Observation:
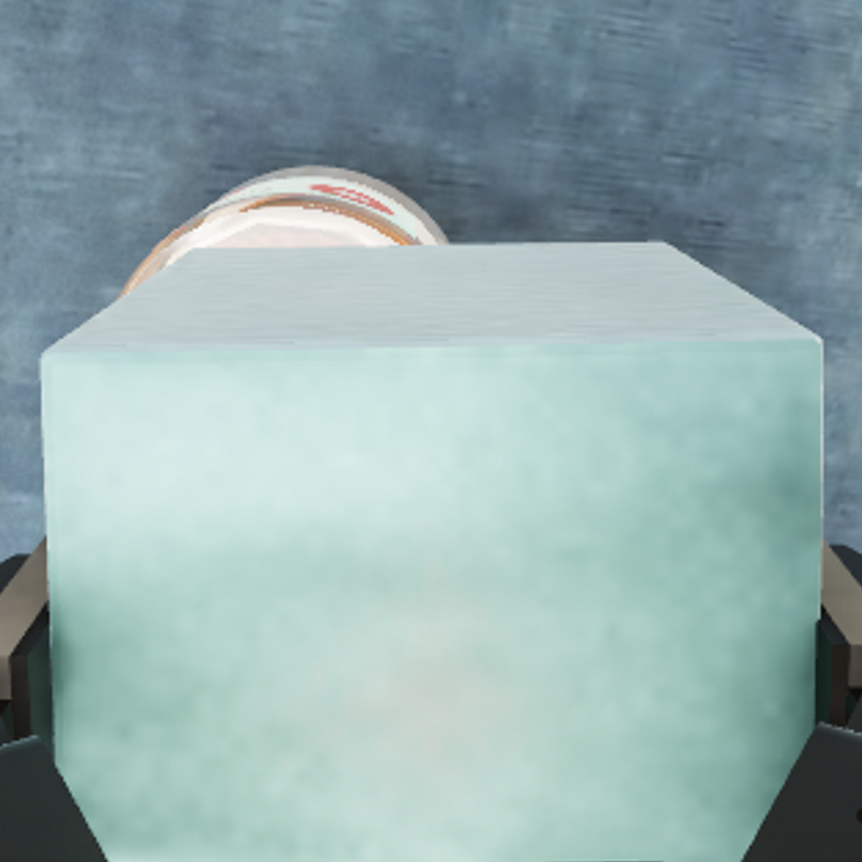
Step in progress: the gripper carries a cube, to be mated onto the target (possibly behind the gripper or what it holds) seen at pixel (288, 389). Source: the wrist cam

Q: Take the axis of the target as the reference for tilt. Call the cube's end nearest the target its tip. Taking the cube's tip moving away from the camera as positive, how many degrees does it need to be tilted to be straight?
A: -5°
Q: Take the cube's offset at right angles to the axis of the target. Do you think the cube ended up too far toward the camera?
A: Yes
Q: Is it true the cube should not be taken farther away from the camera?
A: No
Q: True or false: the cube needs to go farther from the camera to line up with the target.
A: True
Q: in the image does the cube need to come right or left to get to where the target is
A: left
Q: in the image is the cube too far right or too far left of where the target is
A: too far right
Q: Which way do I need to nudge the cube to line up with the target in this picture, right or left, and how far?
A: Left, 28 mm
